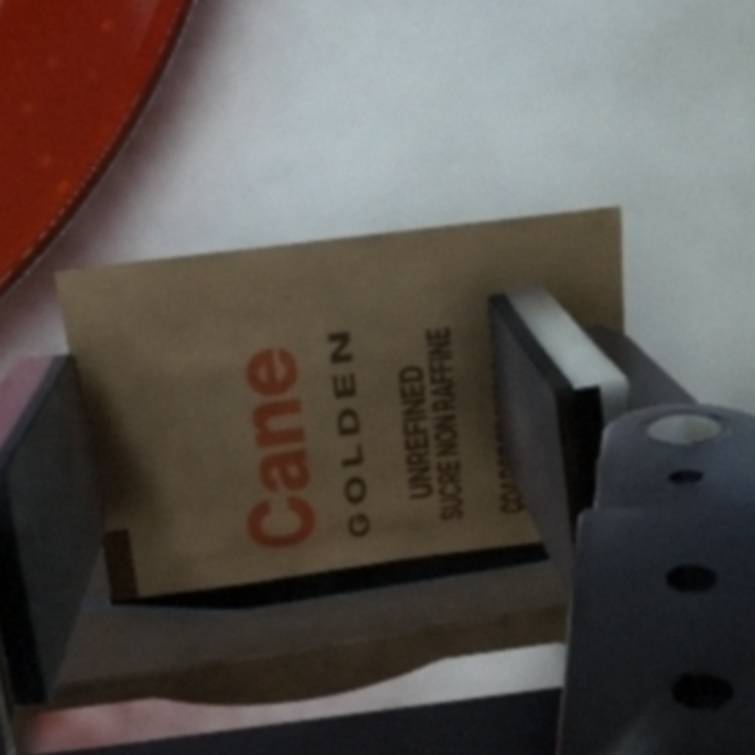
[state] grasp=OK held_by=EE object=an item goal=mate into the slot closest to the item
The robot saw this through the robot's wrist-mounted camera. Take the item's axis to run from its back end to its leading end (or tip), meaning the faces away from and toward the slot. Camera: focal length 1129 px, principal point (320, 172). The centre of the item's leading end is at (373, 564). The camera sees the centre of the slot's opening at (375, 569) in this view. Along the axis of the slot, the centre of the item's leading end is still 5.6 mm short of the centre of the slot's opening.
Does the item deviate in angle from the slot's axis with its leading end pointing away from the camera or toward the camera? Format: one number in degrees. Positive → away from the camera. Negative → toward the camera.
0
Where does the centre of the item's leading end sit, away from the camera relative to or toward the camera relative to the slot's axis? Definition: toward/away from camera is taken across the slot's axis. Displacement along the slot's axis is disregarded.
toward
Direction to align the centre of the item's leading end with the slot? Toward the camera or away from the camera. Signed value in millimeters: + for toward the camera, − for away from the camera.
-6.7
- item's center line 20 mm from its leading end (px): (358, 417)
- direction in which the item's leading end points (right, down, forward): [0.10, 0.96, 0.27]
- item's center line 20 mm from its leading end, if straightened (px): (357, 417)
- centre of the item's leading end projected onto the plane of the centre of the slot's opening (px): (378, 603)
